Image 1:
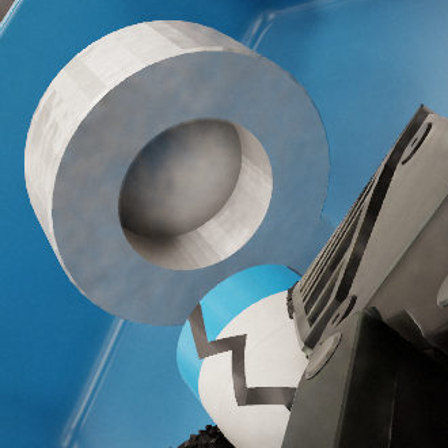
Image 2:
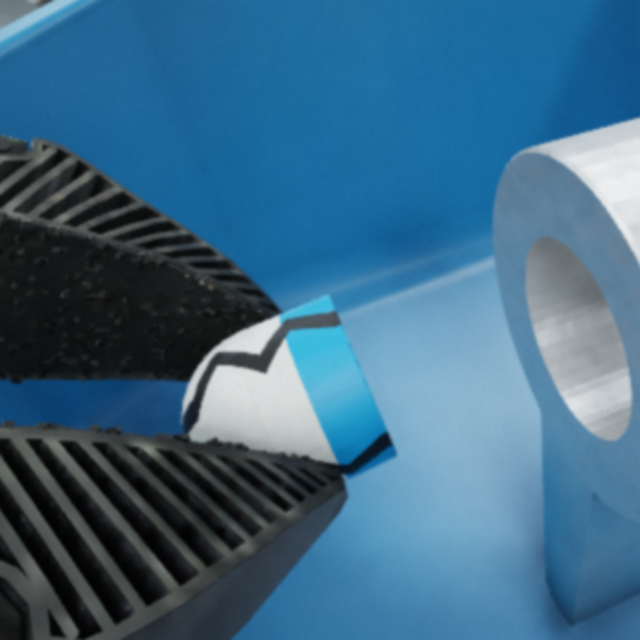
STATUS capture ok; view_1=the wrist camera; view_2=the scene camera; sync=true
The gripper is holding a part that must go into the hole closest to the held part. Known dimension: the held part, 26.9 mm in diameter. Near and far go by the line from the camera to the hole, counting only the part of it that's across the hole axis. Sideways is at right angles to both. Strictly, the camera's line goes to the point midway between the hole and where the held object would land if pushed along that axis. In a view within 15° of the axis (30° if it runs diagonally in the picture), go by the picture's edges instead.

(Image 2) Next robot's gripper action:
Tilt the part's back end 5.0 degrees toward the top of the picture and 7.3 degrees to the near side, pivoting on its leading end. Move the part 5 mm toward the bottom of the picture and 11 mm to the near side. Then guide it straight in.
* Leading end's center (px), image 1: [246, 330]
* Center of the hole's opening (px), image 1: [197, 196]
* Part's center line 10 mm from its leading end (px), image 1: [278, 366]
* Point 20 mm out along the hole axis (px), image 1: [238, 240]
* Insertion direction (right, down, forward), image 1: [-0.33, -0.40, 0.86]
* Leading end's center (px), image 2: [363, 374]
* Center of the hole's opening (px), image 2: [573, 338]
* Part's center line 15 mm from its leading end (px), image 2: [270, 415]
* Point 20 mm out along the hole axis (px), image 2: [452, 381]
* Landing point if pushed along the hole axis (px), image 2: [538, 313]
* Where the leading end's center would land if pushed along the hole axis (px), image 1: [183, 251]

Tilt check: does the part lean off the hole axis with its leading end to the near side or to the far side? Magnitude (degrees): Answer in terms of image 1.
8.7 degrees to the near side

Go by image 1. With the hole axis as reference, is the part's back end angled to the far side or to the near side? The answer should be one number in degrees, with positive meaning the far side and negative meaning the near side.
8.7

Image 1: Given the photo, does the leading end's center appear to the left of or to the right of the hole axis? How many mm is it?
9 mm left
